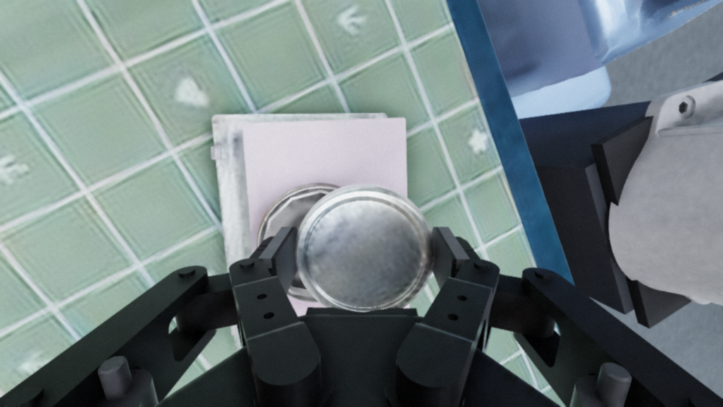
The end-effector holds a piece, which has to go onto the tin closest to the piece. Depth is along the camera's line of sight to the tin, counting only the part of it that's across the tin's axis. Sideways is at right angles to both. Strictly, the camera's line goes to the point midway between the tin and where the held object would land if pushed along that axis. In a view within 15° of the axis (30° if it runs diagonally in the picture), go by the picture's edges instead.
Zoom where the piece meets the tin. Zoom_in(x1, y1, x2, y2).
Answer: zoom_in(210, 127, 490, 407)
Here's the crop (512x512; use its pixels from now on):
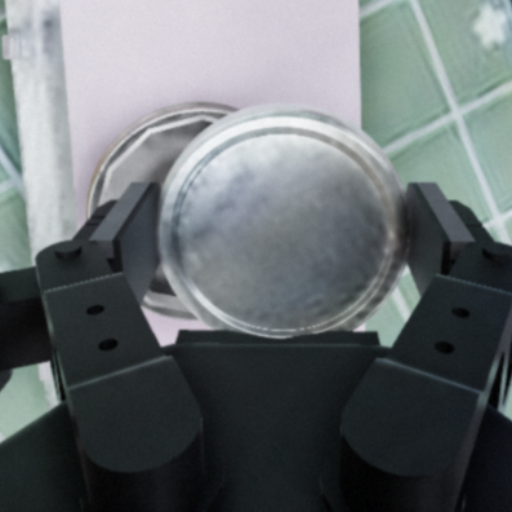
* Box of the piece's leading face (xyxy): [161, 103, 405, 333]
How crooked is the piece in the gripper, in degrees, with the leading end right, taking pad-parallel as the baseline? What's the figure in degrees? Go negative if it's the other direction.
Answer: 0.0
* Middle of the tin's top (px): (202, 218)
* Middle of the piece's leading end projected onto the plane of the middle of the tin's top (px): (271, 207)
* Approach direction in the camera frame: [-0.21, -0.17, 0.96]
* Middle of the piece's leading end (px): (283, 223)
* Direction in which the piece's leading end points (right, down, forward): [0.02, -0.23, 0.97]
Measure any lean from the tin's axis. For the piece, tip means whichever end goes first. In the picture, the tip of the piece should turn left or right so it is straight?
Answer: left
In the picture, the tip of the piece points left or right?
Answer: right
